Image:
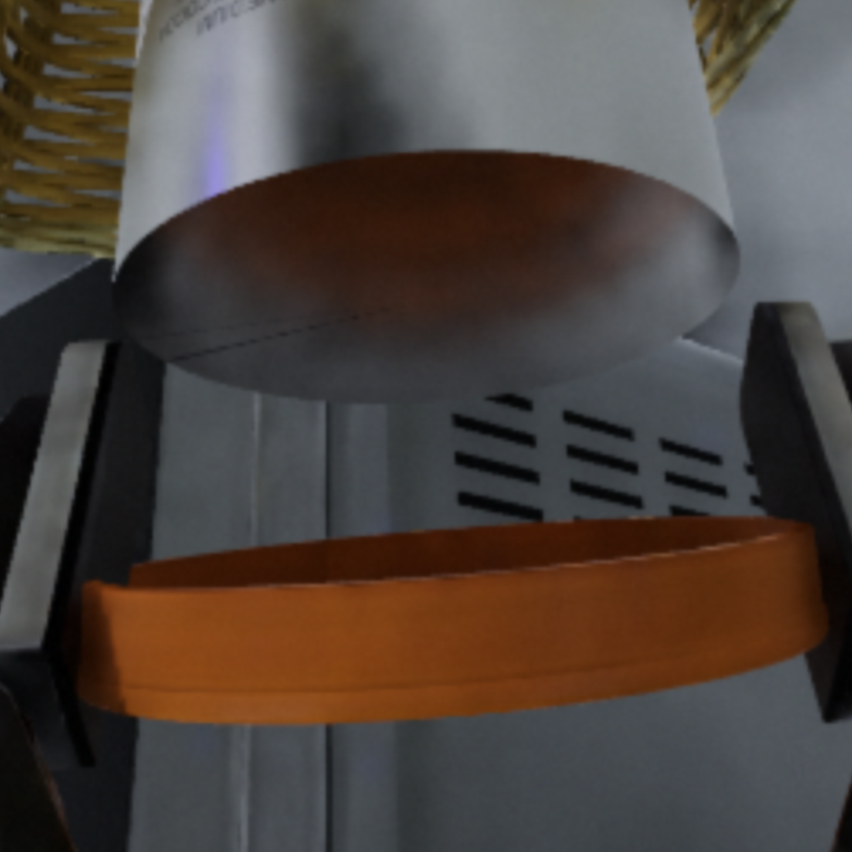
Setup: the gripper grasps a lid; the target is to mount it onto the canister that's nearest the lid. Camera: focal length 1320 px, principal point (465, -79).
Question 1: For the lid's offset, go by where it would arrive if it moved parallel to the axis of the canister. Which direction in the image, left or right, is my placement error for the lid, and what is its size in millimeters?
Right, 1 mm
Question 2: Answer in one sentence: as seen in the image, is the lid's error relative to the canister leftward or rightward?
Its error is rightward.
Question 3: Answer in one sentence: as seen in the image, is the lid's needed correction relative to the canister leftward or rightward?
Its needed correction is leftward.
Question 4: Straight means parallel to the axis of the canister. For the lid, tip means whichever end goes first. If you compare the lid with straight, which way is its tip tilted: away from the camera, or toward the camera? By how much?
Toward the camera, 16 degrees
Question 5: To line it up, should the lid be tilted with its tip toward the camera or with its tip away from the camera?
Tilt it 16° with its tip away from the camera.
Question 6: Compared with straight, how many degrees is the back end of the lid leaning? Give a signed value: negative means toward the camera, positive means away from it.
+16°
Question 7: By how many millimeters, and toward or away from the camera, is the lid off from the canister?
4 mm away from the camera.
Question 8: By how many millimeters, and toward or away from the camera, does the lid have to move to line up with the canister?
4 mm toward the camera.
